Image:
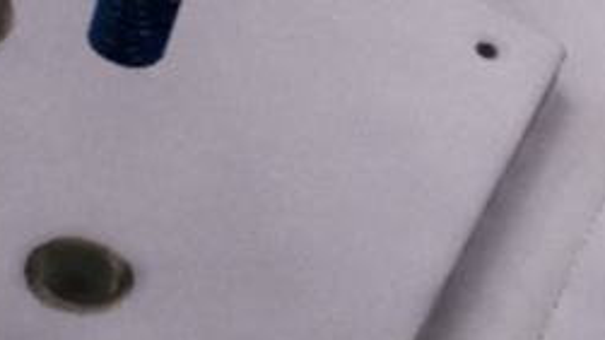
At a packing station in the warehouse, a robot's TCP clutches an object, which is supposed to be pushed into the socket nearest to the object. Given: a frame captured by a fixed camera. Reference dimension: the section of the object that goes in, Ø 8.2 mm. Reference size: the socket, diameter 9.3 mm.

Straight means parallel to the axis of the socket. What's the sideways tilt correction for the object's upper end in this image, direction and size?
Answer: Left, 5°
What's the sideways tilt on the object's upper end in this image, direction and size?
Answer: Right, 5°
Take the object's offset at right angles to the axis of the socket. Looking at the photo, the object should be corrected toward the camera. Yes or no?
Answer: Yes
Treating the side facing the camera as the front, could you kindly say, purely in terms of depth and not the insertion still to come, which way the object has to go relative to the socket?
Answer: Toward the front
